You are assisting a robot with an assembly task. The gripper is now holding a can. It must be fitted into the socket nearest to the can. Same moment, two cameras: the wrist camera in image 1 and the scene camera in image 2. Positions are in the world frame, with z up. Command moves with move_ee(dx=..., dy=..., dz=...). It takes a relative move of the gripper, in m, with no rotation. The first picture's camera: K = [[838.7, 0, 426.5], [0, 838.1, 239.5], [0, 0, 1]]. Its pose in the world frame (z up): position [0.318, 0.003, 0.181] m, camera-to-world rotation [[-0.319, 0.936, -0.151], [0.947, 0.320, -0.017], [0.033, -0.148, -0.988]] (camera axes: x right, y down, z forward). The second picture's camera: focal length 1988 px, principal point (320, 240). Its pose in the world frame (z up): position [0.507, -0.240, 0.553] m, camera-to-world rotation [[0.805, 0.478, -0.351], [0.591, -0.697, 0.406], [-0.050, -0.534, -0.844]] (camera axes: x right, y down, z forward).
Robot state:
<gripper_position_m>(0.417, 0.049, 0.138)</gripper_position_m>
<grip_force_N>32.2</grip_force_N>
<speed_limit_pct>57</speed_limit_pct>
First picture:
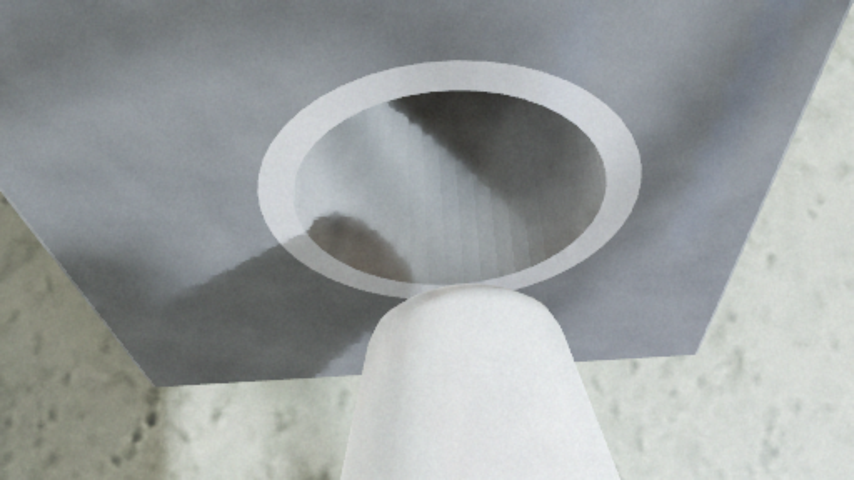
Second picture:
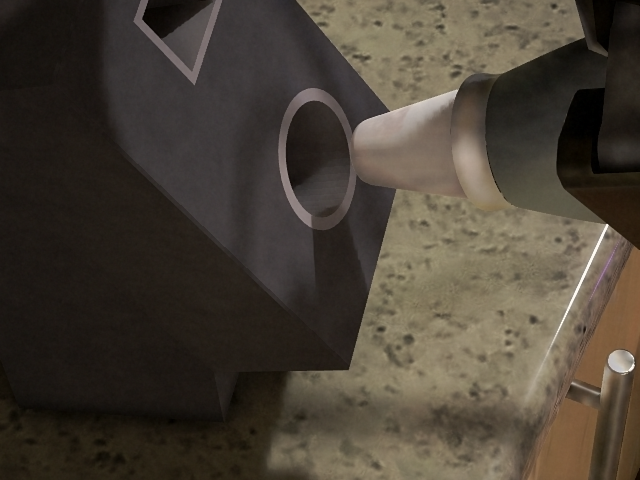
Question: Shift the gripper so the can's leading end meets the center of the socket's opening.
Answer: move_ee(dx=-0.012, dy=-0.005, dz=-0.007)
